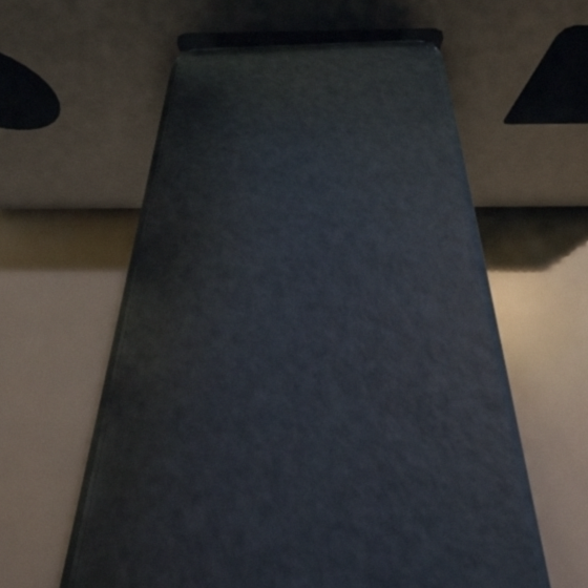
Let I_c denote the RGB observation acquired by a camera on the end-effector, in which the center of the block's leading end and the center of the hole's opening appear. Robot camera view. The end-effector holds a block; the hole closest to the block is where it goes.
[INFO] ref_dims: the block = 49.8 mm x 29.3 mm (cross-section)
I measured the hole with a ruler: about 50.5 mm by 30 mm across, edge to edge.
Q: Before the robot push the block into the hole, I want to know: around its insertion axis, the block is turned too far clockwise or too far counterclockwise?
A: Too far counterclockwise
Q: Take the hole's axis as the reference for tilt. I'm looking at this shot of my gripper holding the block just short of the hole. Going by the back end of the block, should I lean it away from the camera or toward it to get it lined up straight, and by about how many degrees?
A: Away from the camera, 2.8°
